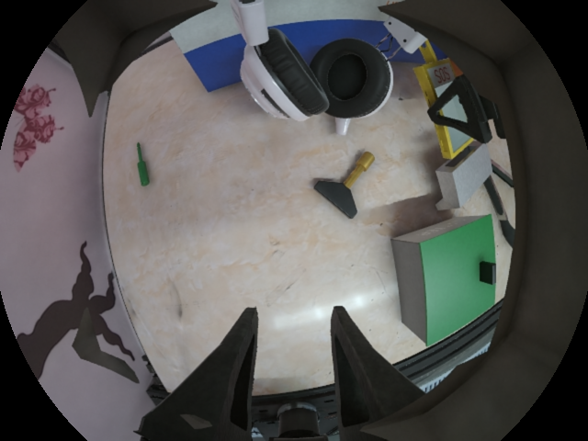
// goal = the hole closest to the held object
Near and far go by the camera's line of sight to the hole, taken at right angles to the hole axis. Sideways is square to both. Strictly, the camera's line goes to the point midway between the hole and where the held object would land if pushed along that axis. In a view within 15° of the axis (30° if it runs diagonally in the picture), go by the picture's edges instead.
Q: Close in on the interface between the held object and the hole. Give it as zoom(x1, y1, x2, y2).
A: zoom(350, 20, 540, 210)
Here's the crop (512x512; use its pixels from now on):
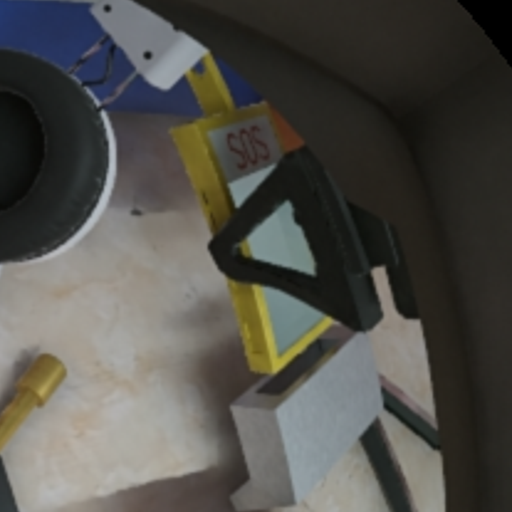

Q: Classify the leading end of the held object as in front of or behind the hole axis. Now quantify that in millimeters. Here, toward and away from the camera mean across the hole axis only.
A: Hard to tell from this view: somewhere between 10 mm in front and 6 mm behind. I'd look again from closer, or from another side.

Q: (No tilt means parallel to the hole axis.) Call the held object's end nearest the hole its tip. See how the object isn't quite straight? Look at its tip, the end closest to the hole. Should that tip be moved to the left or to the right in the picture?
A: Right

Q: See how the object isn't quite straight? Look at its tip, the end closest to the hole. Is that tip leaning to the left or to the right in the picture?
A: Left

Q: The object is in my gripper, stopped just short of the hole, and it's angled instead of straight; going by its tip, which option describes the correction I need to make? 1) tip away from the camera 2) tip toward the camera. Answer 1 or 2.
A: 2

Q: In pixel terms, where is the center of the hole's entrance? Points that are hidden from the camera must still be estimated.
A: [301, 364]

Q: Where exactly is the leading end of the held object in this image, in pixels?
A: [294, 345]

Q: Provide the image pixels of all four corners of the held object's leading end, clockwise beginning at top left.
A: [249, 371], [310, 320], [333, 323], [274, 375]

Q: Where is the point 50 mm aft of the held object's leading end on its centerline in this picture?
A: [271, 251]

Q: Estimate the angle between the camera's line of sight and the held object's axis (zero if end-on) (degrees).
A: 68°

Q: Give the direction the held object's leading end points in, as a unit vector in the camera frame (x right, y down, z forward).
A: [0.49, 0.77, 0.41]

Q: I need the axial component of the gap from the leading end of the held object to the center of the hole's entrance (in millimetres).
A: 10 mm

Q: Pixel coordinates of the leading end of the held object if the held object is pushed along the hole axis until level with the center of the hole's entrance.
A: [299, 362]
